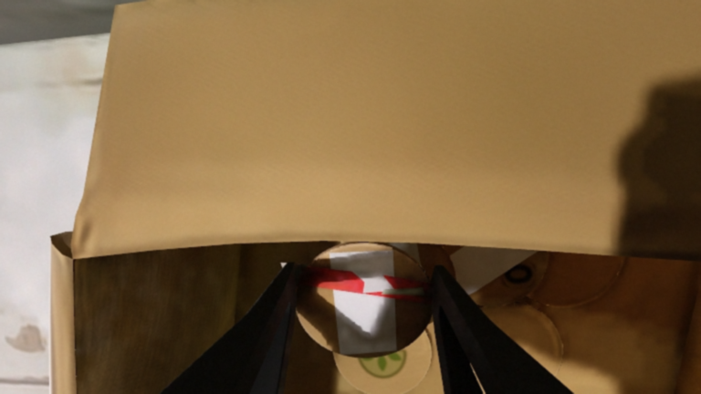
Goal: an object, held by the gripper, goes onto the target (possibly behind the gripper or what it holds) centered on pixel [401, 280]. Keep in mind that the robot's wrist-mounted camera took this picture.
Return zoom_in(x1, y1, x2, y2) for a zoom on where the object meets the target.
zoom_in(260, 144, 510, 394)
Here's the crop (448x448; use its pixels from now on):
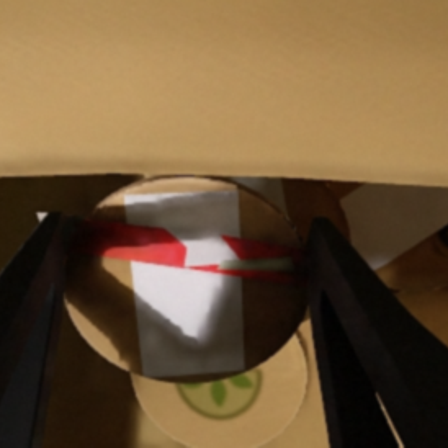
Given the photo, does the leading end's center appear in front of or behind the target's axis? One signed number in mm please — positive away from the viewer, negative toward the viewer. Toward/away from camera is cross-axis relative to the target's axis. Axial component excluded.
-5.4
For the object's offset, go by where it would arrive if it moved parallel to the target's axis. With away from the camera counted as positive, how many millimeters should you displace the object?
5.4 mm
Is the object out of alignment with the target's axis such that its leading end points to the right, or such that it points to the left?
Left
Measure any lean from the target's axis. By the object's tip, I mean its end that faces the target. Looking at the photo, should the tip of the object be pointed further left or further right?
It should be pointed further right.
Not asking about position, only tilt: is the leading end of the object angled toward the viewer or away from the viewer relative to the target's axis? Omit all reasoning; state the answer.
Toward
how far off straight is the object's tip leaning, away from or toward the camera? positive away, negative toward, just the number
-13°
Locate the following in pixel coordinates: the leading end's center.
(186, 283)
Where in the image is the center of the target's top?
(253, 244)
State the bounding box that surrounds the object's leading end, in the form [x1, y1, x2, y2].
[64, 174, 310, 377]
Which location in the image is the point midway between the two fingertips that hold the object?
(186, 232)
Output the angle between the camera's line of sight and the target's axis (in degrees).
21
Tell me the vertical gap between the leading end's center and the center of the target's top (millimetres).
41.1
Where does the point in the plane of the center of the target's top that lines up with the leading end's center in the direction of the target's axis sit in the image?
(197, 222)
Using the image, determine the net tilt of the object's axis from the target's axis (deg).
14
